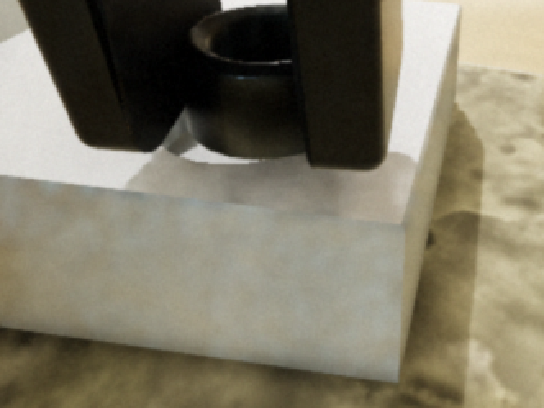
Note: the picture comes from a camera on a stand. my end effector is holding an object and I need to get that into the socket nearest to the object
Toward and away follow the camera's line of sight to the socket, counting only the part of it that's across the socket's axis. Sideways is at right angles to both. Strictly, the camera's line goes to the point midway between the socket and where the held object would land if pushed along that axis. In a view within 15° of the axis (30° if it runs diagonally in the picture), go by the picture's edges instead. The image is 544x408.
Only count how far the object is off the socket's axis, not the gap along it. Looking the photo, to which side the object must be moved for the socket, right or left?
Left
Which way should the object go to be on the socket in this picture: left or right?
left
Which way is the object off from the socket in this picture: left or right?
right
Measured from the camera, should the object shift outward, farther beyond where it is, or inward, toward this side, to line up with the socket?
Outward
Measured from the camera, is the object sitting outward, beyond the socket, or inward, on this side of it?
Inward
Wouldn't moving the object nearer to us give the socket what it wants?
No
